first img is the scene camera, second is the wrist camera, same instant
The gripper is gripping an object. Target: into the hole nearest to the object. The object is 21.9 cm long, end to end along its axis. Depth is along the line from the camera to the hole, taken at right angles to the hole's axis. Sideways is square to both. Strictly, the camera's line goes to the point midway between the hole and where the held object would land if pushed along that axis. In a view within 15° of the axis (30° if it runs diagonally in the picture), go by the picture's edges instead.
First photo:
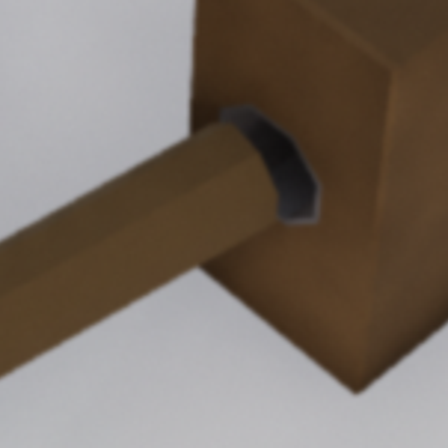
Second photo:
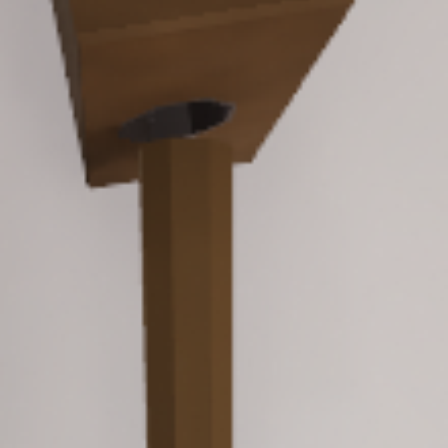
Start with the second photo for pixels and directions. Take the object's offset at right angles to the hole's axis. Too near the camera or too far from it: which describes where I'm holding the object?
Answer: Too near the camera.
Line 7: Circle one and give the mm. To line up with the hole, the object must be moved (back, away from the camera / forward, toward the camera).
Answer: Back, away from the camera, 1.6 mm
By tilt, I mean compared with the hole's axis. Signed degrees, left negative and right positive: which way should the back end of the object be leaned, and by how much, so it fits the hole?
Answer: +9°
